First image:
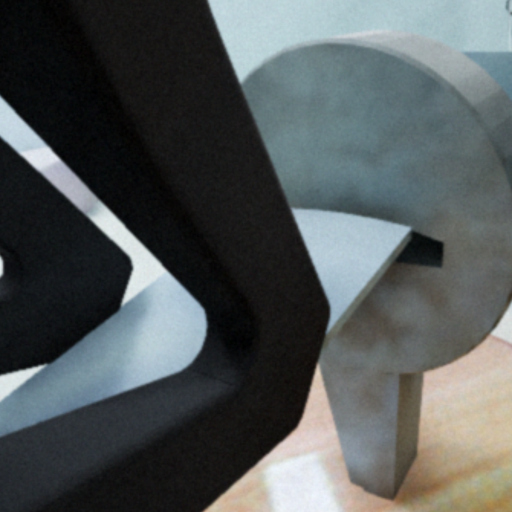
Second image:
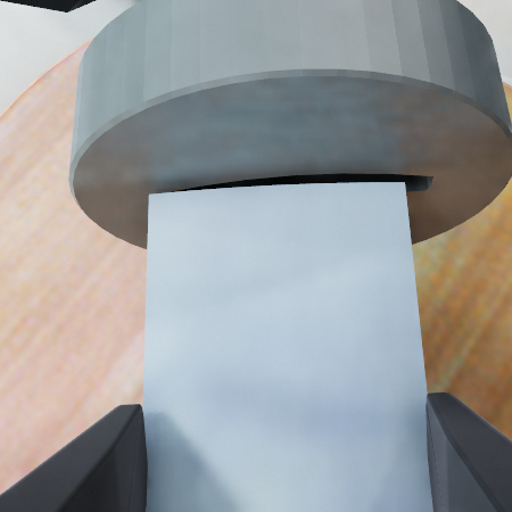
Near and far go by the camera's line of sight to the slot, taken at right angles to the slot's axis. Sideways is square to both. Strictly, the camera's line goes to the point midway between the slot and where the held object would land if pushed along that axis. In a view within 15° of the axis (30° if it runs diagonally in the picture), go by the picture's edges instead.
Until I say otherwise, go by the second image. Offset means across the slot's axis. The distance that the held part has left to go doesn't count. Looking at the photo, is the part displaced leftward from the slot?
Yes
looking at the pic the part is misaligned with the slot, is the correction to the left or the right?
to the right
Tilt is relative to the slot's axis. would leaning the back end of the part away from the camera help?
no
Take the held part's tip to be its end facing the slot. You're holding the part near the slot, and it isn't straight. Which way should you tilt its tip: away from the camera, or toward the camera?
away
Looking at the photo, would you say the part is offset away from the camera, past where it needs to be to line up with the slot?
No
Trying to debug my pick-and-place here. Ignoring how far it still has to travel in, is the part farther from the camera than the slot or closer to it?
Closer
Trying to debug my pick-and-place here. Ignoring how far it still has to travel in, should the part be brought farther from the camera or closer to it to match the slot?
Farther
